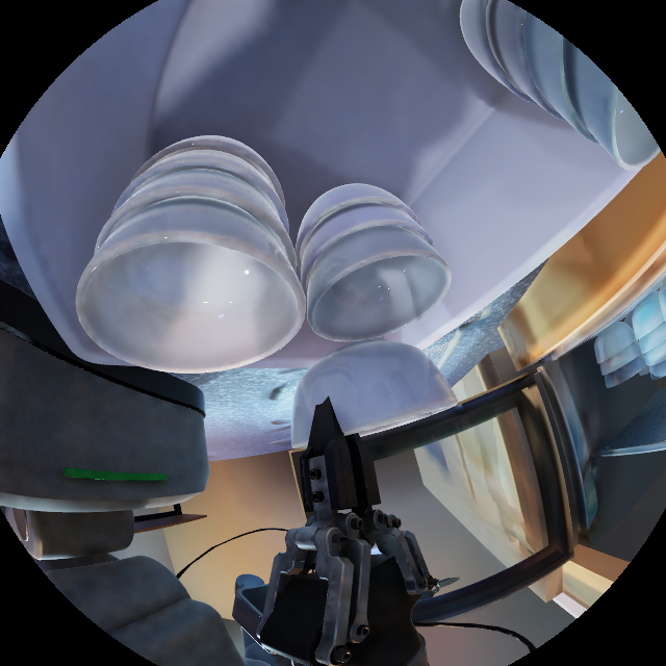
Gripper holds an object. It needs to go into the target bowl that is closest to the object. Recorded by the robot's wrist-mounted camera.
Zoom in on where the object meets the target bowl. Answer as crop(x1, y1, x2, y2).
crop(140, 150, 500, 510)
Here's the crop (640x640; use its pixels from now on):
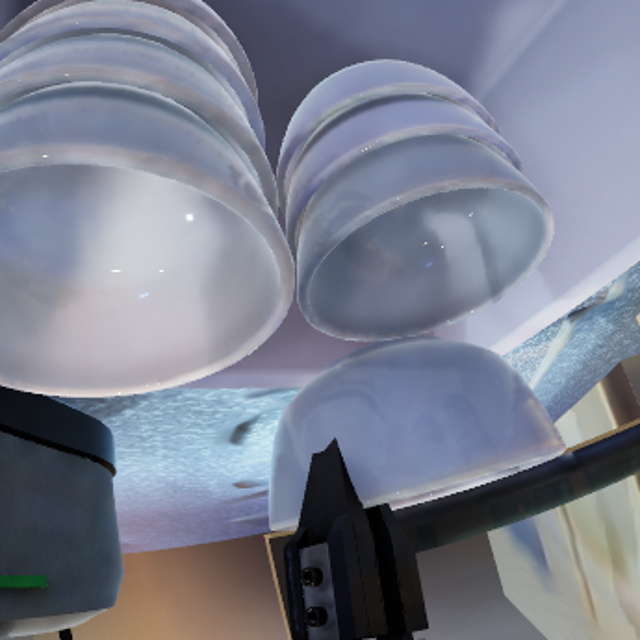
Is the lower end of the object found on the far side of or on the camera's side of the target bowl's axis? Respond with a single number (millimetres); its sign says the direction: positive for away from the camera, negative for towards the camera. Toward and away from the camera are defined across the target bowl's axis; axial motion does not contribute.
+5.9
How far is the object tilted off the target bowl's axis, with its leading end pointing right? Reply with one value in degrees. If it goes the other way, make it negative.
+0.9
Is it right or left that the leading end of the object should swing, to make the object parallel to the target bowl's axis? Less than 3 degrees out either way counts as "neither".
neither
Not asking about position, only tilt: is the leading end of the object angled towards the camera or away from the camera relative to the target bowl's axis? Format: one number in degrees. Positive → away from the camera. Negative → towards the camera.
-1.2
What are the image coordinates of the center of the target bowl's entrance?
(433, 277)
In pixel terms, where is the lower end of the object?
(385, 366)
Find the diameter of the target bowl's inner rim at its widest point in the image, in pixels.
253 px
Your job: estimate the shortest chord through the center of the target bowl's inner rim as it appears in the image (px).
127 px
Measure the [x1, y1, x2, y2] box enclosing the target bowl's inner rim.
[307, 188, 547, 337]
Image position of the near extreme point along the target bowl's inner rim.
(417, 198)
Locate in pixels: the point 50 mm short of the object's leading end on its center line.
(417, 487)
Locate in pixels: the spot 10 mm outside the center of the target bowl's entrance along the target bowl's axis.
(440, 297)
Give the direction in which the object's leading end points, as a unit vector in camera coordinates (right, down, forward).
[-0.22, -0.88, 0.42]
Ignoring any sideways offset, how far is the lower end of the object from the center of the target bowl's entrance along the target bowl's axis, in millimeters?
28.7 mm
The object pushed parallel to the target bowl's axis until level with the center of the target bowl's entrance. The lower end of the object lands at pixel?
(367, 306)
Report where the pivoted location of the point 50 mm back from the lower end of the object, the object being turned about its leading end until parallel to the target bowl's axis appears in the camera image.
(419, 486)
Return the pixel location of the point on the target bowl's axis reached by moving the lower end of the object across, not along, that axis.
(456, 337)
